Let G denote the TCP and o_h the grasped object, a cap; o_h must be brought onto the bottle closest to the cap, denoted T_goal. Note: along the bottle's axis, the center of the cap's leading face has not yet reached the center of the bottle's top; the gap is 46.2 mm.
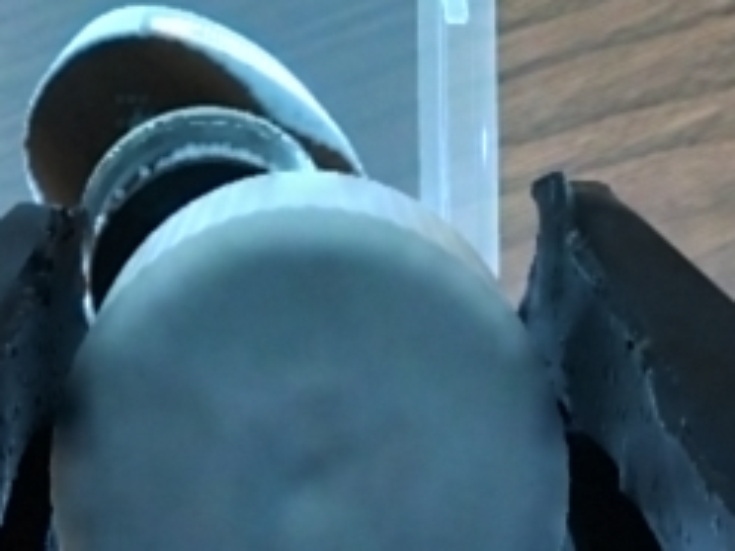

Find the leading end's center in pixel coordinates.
(307, 399)
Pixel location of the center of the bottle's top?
(210, 282)
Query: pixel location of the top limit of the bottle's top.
(210, 156)
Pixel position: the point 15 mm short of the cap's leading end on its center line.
(308, 478)
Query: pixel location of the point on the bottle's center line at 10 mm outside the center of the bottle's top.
(212, 311)
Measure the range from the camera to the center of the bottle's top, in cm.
14.5 cm
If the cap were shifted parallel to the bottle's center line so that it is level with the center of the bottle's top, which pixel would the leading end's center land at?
(263, 233)
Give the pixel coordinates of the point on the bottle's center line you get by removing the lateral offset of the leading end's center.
(227, 473)
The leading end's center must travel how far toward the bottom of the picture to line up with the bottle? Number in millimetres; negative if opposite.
+4.8
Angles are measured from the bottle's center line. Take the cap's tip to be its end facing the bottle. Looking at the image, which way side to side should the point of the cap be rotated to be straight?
Left
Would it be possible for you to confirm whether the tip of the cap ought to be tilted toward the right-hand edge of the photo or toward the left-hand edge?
It ought to be tilted toward the left-hand edge.
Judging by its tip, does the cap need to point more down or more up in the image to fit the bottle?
up
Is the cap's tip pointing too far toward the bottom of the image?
Yes
